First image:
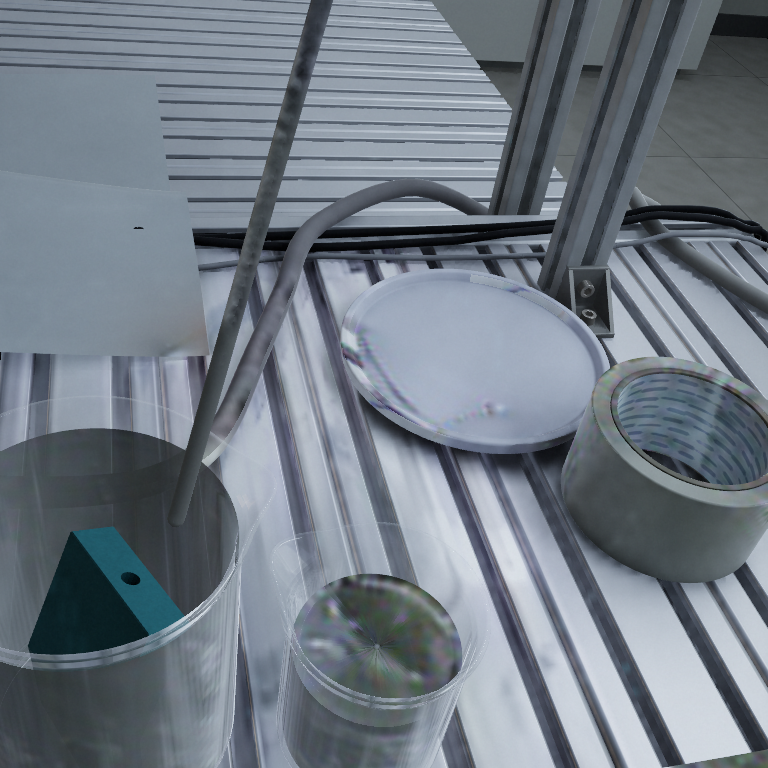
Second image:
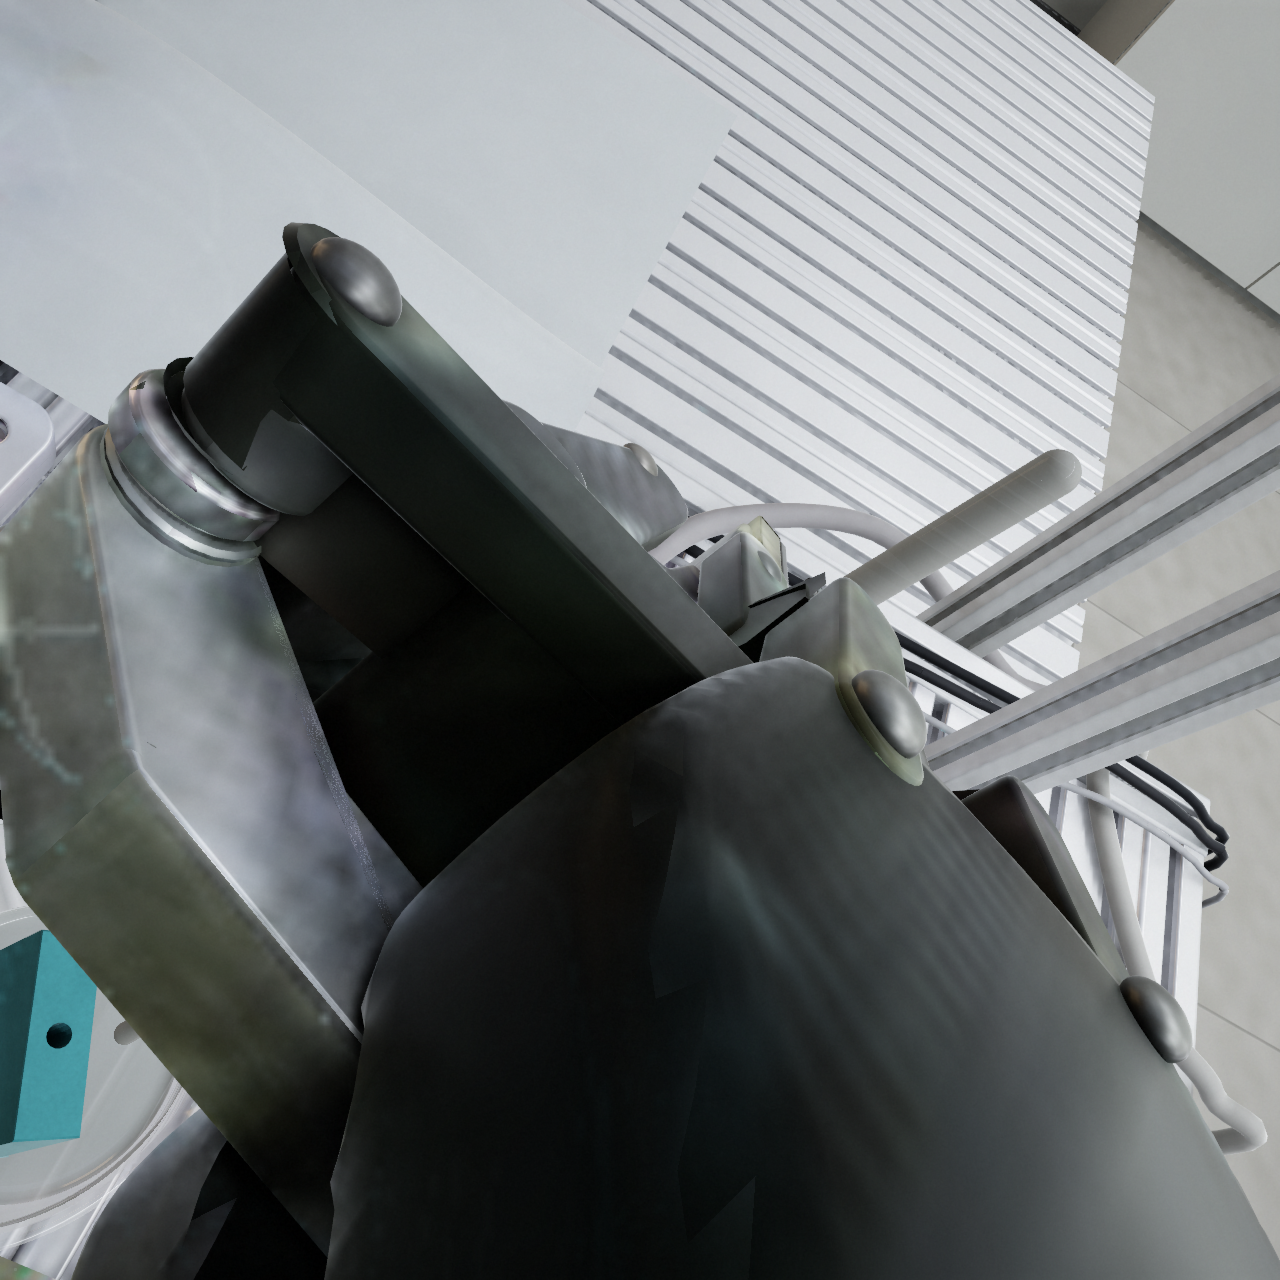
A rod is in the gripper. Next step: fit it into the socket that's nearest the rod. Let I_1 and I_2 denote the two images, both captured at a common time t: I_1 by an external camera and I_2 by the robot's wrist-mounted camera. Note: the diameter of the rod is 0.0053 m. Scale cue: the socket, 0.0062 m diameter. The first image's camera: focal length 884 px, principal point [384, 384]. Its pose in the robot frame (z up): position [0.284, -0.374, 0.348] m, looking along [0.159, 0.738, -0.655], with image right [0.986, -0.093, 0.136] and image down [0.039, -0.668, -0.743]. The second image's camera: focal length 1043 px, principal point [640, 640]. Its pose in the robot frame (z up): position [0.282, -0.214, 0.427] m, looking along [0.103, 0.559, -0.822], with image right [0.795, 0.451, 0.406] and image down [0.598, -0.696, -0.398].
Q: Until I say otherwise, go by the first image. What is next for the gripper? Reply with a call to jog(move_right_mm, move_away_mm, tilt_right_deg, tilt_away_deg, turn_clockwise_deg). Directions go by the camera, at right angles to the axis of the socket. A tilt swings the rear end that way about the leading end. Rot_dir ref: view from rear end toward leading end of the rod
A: jog(-6.1, -0.8, 6, -1, 0)
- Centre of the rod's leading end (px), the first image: [174, 525]
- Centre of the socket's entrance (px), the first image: [130, 578]
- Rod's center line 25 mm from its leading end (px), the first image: [194, 454]
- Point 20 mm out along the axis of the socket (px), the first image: [151, 527]
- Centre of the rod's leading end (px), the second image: [121, 1036]
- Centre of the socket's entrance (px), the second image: [59, 1035]
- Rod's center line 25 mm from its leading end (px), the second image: [168, 1007]
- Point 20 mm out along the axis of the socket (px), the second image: [97, 1021]
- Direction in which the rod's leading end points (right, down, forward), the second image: [-0.70, 0.47, 0.54]
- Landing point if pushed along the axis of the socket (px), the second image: [77, 1050]
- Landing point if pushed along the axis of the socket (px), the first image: [149, 583]
